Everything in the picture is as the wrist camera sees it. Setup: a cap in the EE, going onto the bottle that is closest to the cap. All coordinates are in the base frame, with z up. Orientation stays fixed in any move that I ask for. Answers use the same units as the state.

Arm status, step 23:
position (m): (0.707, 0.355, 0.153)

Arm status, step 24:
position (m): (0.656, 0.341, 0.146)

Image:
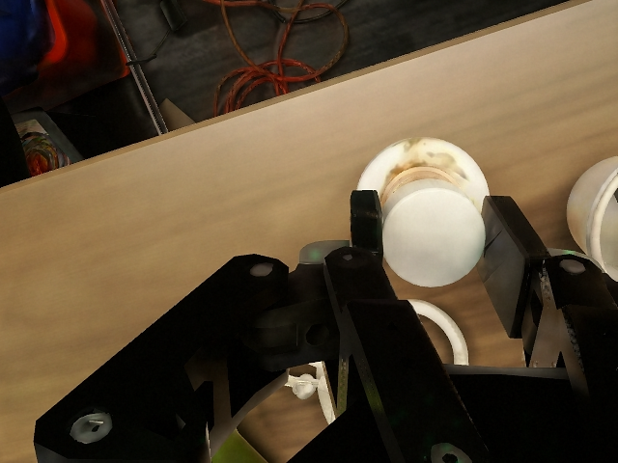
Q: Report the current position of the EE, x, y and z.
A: (0.656, 0.341, 0.146)
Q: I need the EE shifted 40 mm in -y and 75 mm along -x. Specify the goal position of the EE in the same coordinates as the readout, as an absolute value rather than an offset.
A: (0.581, 0.301, 0.146)
